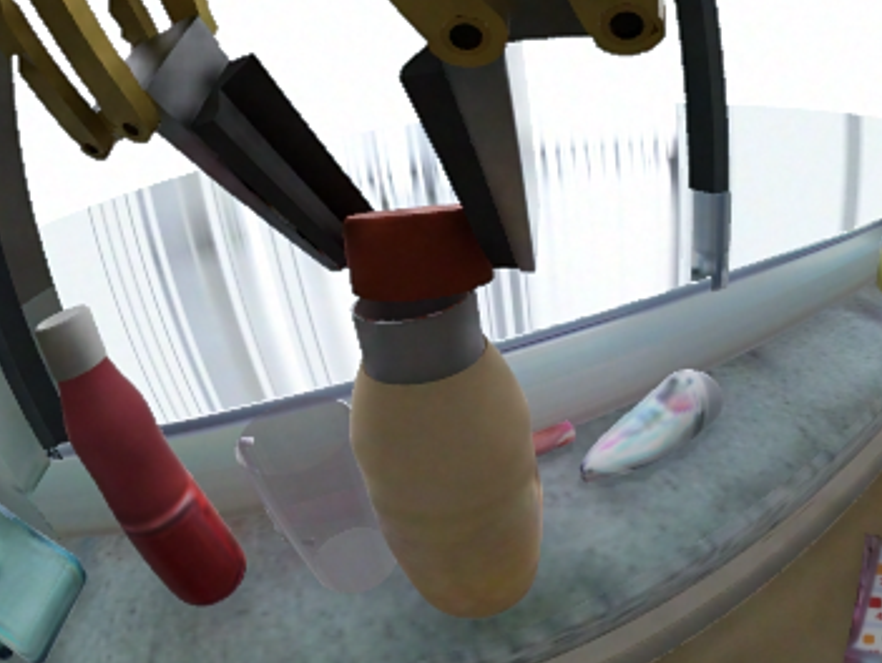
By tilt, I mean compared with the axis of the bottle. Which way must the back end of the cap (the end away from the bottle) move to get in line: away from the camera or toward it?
Toward it
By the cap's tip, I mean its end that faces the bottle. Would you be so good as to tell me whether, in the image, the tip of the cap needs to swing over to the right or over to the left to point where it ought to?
It needs to swing 4° over to the right.
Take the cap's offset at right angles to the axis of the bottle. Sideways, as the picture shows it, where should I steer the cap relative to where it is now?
Further left
